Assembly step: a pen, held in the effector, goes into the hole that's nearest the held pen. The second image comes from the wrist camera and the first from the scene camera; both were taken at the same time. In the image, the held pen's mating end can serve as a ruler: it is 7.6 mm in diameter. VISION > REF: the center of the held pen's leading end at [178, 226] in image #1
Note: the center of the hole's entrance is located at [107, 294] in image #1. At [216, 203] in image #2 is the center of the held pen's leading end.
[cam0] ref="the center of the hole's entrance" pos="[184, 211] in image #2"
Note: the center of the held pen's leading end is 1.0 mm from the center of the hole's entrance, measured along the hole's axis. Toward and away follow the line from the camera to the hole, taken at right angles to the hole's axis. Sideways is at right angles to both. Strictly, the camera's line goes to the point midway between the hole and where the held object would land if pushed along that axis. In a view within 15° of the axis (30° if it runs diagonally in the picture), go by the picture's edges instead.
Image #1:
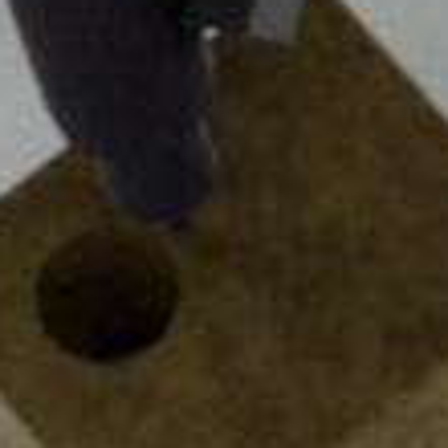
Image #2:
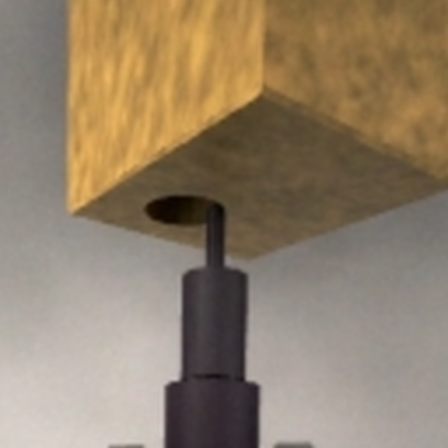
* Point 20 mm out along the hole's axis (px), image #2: [181, 379]
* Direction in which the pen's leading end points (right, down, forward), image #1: [0.14, 0.42, 0.90]
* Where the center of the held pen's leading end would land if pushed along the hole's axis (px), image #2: [216, 194]
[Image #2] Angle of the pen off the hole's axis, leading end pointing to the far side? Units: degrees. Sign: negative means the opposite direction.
+2
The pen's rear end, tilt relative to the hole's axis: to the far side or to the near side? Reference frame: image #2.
Near side
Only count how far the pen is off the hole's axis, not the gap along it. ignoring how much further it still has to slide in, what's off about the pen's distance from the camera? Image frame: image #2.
it's too close
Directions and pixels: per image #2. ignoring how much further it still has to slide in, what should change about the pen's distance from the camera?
make it farther
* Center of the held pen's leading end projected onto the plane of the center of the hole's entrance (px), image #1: [181, 232]
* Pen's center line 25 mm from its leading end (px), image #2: [212, 424]
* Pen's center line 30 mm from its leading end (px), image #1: [107, 16]
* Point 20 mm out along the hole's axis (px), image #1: [53, 168]
